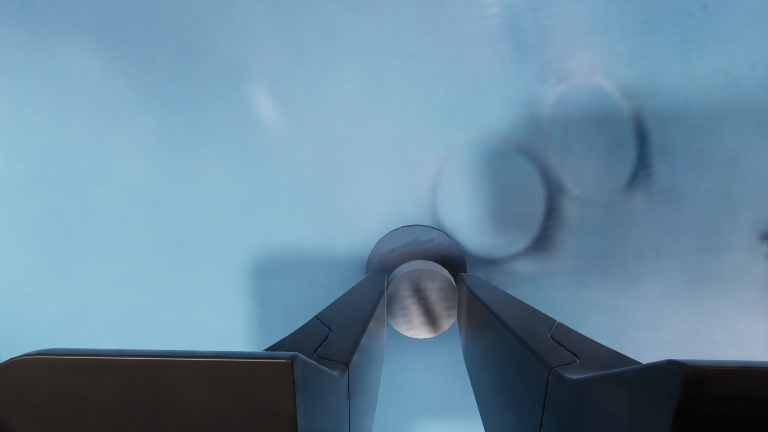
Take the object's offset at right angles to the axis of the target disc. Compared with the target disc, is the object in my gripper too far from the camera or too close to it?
It's too far from the camera.
